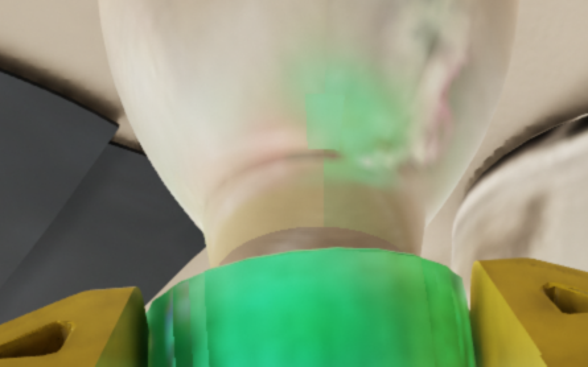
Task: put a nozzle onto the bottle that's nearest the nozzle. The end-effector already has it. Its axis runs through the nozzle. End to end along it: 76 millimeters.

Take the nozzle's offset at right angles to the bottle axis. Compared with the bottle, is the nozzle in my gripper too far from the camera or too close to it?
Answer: It's too close to the camera.
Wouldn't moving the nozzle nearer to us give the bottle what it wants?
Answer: No
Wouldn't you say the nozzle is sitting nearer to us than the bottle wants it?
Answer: Yes
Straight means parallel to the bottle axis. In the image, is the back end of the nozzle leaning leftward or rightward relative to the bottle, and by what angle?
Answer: Rightward, 4°
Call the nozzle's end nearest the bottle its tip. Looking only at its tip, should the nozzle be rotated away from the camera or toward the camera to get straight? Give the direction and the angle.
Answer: Away from the camera, 13°
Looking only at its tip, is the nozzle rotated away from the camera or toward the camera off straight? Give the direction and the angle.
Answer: Toward the camera, 13°
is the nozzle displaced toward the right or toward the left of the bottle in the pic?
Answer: toward the left
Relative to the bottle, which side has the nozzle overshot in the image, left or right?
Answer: Left
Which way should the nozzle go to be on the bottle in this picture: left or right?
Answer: right
